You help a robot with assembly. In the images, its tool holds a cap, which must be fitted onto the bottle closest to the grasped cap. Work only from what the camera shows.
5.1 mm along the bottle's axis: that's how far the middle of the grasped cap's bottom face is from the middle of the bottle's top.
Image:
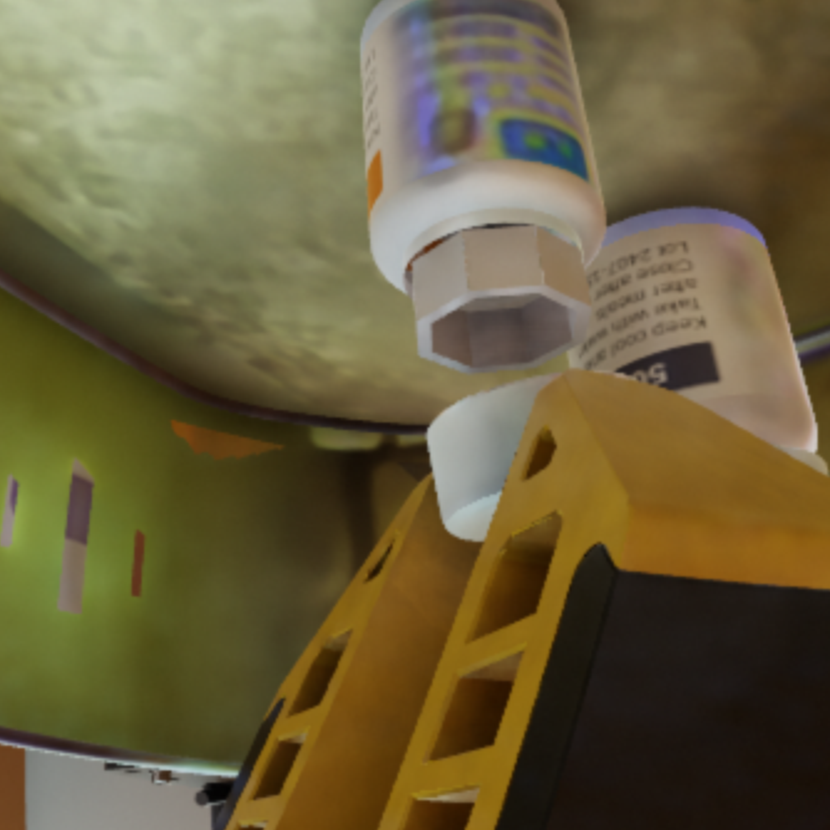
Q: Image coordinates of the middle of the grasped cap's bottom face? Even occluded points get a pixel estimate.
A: [536, 413]

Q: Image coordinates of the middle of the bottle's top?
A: [501, 332]

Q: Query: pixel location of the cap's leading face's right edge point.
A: [645, 389]

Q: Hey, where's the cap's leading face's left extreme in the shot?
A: [426, 435]

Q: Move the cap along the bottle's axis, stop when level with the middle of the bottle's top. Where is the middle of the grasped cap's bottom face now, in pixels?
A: [530, 371]

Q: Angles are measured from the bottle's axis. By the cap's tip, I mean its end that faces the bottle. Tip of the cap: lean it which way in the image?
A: Right

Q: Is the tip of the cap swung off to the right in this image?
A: No.

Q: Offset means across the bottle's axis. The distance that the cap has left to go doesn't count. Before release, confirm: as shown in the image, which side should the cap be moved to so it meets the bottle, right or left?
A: Left

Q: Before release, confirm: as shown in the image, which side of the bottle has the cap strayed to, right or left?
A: Right

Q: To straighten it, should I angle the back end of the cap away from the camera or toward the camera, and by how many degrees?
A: Toward the camera, 6 degrees

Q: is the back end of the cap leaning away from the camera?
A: yes

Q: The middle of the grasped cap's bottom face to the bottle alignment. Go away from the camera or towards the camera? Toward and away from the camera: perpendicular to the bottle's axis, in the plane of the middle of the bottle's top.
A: Towards

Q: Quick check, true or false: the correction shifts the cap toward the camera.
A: True
